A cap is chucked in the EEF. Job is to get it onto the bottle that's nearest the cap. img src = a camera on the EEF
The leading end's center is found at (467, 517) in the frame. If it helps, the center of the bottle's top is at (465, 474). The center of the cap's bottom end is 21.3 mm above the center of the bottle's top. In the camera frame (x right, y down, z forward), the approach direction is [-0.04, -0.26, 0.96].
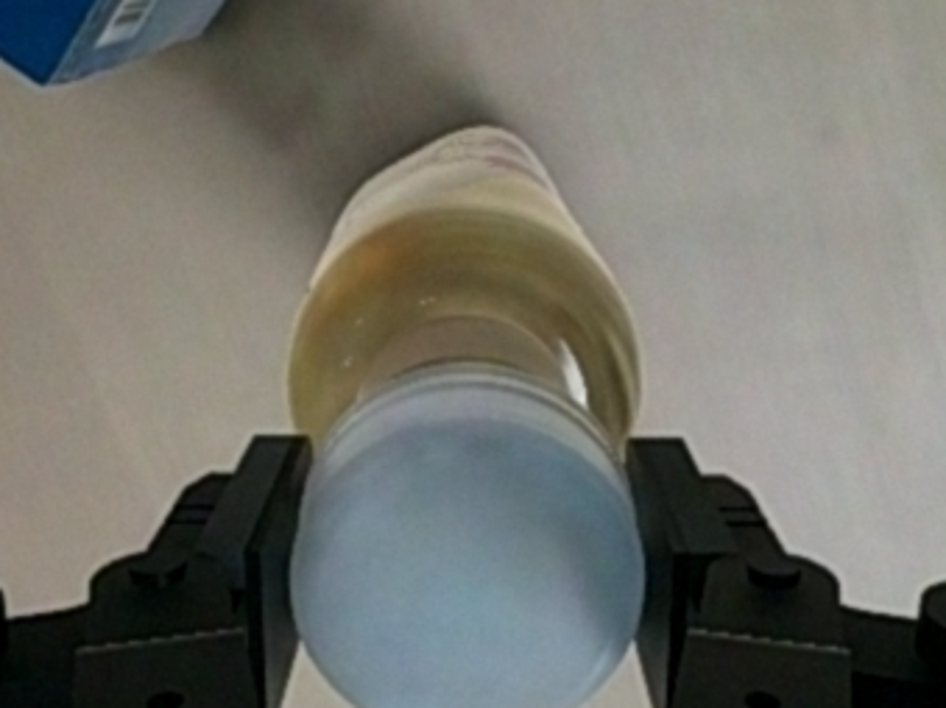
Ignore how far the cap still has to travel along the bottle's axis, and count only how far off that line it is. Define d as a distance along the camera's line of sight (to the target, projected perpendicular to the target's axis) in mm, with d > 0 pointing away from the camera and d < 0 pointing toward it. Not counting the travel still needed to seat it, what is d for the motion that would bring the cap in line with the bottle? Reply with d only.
2.3

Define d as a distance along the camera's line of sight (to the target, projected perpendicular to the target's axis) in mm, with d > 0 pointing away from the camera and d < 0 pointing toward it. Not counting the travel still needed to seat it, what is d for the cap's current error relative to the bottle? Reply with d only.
-2.3

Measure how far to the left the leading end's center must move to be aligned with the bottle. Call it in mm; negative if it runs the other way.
0.3
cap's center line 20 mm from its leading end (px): (468, 594)
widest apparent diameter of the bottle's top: 248 px
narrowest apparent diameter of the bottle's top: 231 px
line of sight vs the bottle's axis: 21.0°
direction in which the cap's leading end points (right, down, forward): [-0.04, -0.29, 0.96]

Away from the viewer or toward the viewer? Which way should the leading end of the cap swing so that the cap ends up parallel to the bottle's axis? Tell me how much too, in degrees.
away, 1.6°
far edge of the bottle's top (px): (465, 587)
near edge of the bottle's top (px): (464, 353)
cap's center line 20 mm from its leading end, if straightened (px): (468, 589)
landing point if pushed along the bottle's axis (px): (467, 458)
